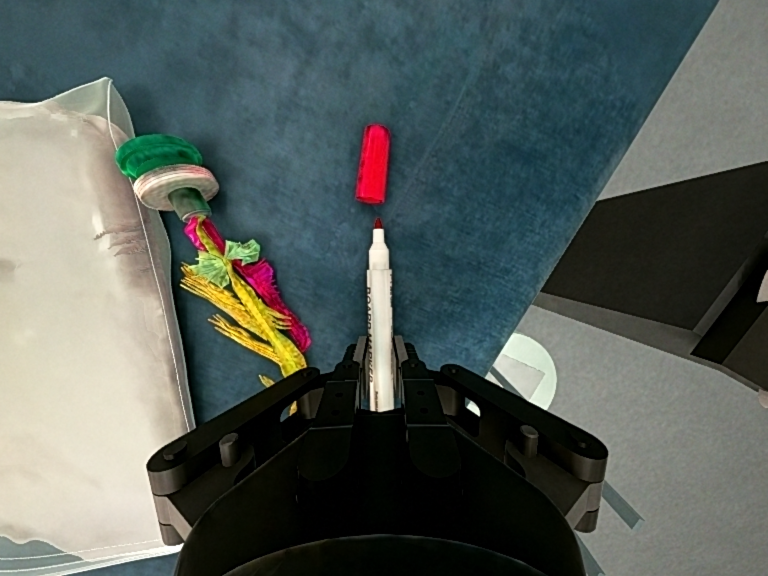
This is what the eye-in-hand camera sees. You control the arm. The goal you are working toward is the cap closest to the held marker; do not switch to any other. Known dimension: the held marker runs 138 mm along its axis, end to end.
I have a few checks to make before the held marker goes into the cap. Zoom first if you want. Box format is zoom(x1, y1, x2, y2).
zoom(340, 190, 440, 290)
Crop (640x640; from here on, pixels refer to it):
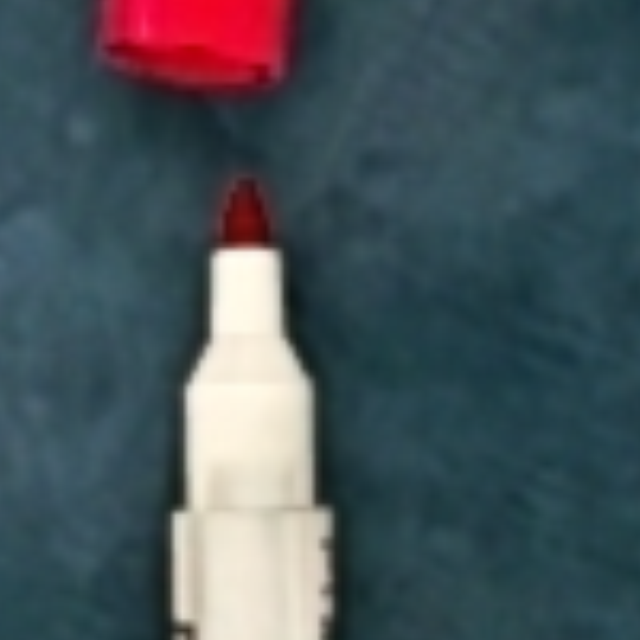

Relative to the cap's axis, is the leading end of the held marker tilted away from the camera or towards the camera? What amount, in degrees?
away, 4°

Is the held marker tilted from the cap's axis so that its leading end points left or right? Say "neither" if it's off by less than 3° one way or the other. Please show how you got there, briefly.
Leading end at (244, 179)
30 mm back along its center line: (250, 489)
If it were straight, that would be at (208, 486)
The difference has a component of 41.6 px right
At about 10.03 px/mm, that's 41.6 / 10.03 = 4.1 mm
Its back end leans asin(4.1 / 30) = 8° that way, so its leading end points left
Answer: left

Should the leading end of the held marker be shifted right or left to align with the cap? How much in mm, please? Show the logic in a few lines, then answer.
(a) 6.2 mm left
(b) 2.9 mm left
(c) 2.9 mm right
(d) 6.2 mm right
Leading end at (244, 179), cap at (191, 66)
Gap along the axis ≈ 9.3 mm
Pushed straight in, it lands at (256, 80)
Its miss has a component of 65.6 px right
Scale that way ≈ 10.52 px/mm
Offset = 65.6 / 10.52 = 6.2 mm
Answer: a

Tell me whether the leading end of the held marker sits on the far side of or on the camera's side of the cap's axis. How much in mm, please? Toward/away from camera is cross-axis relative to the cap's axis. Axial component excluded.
Can't tell exactly from this view: probably between 3.0 mm to the camera's side and 10.0 mm to the far side. A closer look or another angle would help.

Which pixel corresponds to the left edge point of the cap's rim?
(123, 56)

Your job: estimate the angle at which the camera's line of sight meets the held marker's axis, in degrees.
78°

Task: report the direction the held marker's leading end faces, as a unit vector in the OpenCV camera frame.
[-0.02, -1.00, -0.09]

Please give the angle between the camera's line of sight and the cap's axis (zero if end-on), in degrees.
79°
